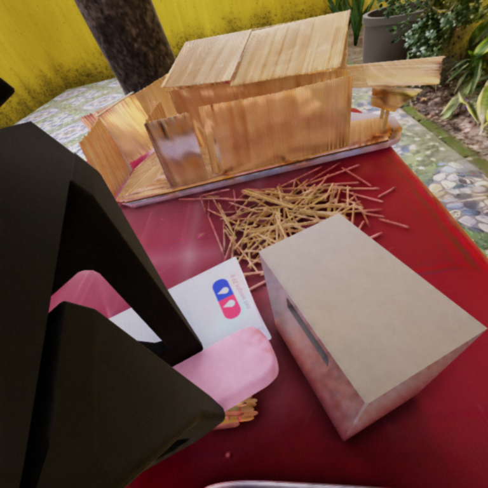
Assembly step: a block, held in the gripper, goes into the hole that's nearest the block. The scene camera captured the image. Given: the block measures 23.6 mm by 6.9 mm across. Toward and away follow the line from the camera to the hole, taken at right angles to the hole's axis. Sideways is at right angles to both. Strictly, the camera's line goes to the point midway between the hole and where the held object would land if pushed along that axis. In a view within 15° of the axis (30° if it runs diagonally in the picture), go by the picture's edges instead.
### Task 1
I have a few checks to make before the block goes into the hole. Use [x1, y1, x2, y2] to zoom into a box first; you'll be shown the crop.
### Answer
[160, 250, 380, 470]
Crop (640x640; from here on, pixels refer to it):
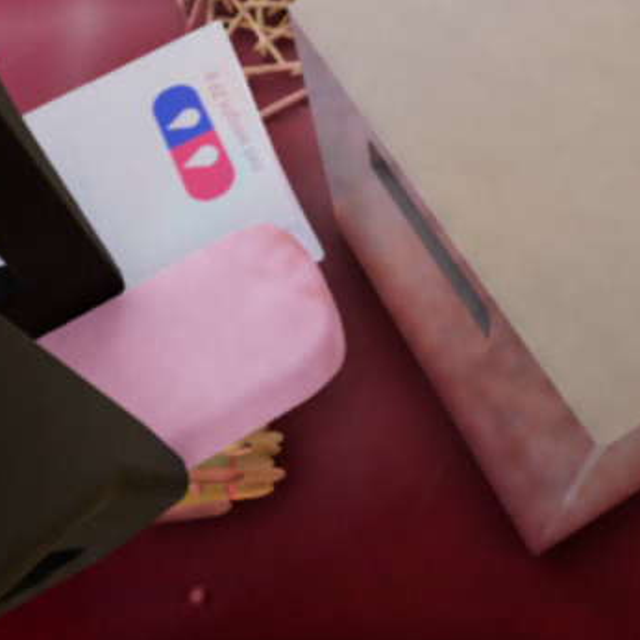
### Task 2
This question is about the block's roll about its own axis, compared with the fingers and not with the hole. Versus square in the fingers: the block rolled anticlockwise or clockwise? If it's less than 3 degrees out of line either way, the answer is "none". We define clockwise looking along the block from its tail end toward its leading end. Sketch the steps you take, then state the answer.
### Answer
Across its leading end, its midline runs from (297, 233) to (349, 323)
Square in the fingers, that would run from (294, 226) to (352, 330)
So it's rolled about 14° anticlockwise
So: Anticlockwise
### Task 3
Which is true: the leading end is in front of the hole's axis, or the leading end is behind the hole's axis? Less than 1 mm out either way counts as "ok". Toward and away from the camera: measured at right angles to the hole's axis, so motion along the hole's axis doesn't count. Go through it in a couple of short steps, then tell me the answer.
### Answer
Leading end at (322, 275), hole at (423, 230)
Gap along the axis ≈ 11.9 mm
Pushed straight in, it lands at (398, 234)
Its miss has a component of 22.9 px away from the viewer
Scale that way ≈ 1.58 px/mm
Offset = 22.9 / 1.58 = 14.5 mm
So: Behind
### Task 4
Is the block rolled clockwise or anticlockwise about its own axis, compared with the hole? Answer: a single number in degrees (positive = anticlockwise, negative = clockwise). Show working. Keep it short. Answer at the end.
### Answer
Across its leading end, its midline runs from (297, 233) to (349, 323)
Matched to the hole, that would run from (295, 226) to (352, 330)
So it's rolled about 14° anticlockwise
So: +14
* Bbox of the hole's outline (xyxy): [366, 133, 491, 341]
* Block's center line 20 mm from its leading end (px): (188, 352)
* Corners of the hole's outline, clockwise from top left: (366, 133), (491, 314), (488, 341), (370, 167)
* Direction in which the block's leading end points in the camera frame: [0.89, -0.44, 0.14]
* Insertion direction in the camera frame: [0.90, -0.42, 0.16]
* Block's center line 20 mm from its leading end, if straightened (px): (186, 349)
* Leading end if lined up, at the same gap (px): (334, 278)
